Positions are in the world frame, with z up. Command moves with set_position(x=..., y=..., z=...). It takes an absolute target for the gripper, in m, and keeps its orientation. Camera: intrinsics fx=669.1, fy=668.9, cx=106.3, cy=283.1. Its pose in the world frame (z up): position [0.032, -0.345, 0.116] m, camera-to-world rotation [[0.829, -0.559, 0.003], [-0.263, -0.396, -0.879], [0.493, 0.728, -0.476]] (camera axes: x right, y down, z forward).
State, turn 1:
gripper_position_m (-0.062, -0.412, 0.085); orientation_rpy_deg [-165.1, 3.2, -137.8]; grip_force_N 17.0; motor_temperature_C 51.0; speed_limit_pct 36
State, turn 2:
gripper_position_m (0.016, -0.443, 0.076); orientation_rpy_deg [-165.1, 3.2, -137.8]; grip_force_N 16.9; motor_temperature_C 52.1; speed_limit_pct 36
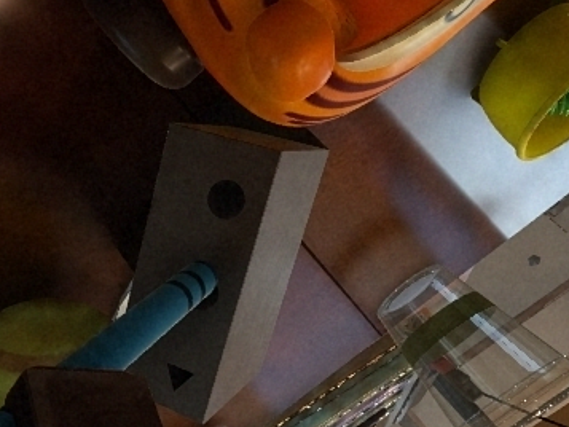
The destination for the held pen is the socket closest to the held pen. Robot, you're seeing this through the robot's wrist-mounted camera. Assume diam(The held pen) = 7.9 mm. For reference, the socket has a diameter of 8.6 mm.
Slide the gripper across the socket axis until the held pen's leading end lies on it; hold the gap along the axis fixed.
set_position(x=0.012, y=-0.446, z=0.078)

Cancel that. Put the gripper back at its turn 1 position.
set_position(x=-0.062, y=-0.412, z=0.085)

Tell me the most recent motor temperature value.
52.1 C
